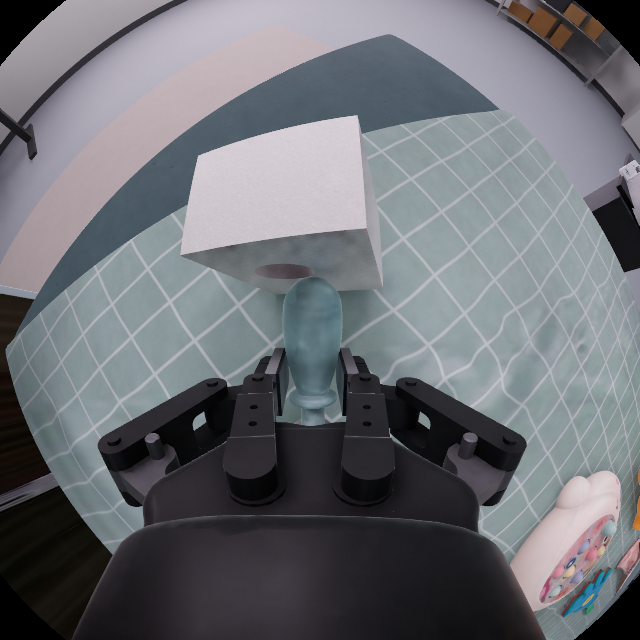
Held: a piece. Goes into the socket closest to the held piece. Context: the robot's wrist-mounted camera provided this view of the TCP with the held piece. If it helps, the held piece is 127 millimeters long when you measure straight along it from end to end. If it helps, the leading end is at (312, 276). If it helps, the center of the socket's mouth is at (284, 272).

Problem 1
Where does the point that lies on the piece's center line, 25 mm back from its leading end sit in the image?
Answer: (312, 323)
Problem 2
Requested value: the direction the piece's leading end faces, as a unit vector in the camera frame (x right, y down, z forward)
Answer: [0.00, -1.00, -0.06]
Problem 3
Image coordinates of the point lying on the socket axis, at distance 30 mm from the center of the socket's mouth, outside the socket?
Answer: (283, 328)
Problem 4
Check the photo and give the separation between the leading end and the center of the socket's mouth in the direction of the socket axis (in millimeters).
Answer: 2.4
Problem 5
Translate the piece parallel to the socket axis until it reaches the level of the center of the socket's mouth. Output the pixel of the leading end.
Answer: (312, 272)
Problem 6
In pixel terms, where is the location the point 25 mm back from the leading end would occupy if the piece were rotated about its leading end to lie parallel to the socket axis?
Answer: (312, 323)
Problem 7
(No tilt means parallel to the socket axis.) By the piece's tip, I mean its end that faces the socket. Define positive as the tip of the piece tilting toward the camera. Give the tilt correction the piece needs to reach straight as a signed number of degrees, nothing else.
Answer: -9
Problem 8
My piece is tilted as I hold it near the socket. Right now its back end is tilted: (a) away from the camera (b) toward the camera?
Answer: a
